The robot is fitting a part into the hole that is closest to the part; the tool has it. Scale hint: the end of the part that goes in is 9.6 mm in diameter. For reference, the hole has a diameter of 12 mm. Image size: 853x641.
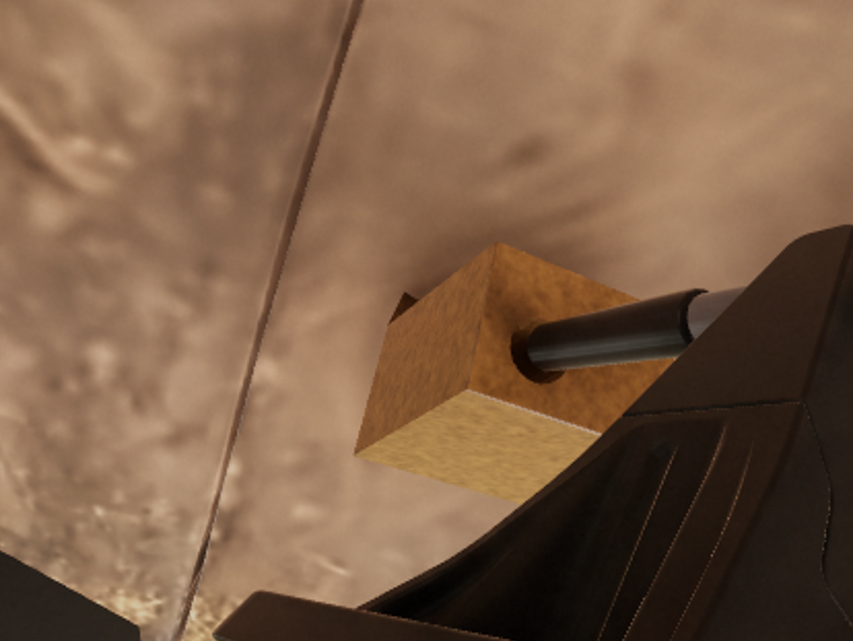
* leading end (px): (542, 348)
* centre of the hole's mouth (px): (540, 350)
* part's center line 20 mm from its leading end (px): (610, 336)
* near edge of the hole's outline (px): (514, 365)
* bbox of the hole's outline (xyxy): [510, 318, 568, 384]
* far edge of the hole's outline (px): (564, 336)
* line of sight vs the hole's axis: 34.4°
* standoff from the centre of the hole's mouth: 2 mm
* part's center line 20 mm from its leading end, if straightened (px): (603, 312)
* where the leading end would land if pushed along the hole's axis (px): (538, 350)
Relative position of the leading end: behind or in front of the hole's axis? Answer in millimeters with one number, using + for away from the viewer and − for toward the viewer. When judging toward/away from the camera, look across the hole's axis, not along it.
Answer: 0
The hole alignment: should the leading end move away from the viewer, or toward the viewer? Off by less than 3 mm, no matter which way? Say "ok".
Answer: ok
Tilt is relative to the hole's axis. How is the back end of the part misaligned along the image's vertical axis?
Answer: Tilted down
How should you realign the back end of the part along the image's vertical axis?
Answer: Tilt it up
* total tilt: 11.4°
